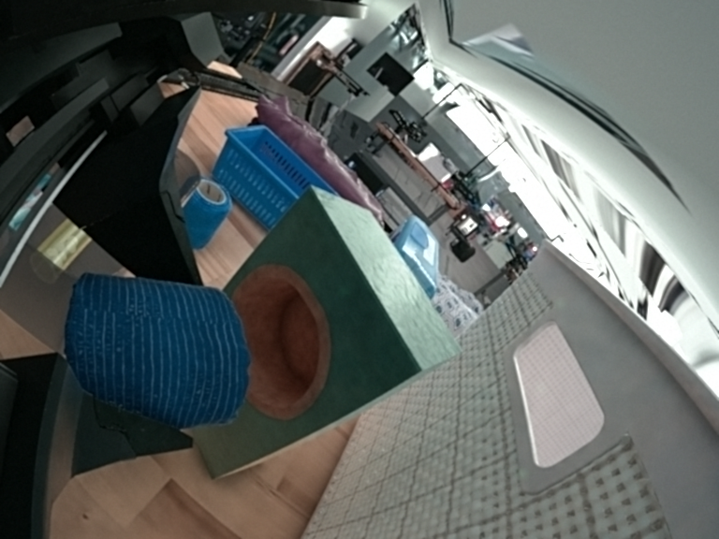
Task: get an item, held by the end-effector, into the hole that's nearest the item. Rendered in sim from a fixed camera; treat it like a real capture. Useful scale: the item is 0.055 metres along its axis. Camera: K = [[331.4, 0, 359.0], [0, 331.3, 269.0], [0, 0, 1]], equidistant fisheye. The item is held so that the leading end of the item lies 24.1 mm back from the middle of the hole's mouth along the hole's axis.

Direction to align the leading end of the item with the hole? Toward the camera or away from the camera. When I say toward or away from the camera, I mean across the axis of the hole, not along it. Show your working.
Leading end at (223, 357), hole at (268, 341)
Gap along the axis ≈ 24.1 mm
Pushed straight in, it lands at (273, 352)
Its miss has a component of 3.3 px toward the camera
Scale that way ≈ 1.58 px/mm
Offset = 3.3 / 1.58 = 2.1 mm
Answer: away
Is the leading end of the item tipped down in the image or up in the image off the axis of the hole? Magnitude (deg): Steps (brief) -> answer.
Leading end at (223, 357)
50 mm back along its center line: (83, 349)
If it were straight, that would be at (85, 366)
The difference has a component of 16.4 px up in the image
At about 3.42 px/mm, that's 16.4 / 3.42 = 4.8 mm
Its rear end leans asin(4.8 / 50) = 6° that way, so its leading end points down in the image
Answer: down, 6°
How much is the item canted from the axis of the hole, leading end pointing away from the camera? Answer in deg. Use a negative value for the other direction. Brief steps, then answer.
If it were straight, the item would be seen about 57° from end-on
It's seen about 69° from end-on
Its rear end leans 69 - 57 = 12° away from the camera, so its leading end points toward the camera
Answer: -12
